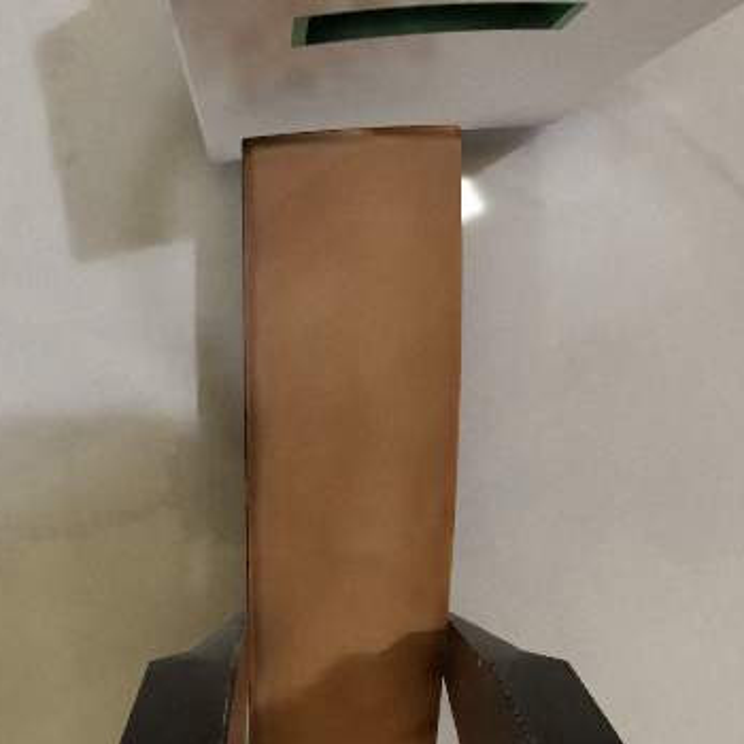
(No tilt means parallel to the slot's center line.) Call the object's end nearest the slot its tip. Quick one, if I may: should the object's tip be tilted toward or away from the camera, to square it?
Toward
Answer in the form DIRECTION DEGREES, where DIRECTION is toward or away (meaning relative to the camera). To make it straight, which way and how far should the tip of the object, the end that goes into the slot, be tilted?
toward 2.4
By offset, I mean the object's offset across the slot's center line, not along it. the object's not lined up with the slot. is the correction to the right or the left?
to the right
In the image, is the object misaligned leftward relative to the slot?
Yes
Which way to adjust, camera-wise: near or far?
Near.
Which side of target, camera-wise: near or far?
Far.
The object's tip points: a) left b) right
b
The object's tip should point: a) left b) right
a
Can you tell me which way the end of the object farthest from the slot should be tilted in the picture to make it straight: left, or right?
Right
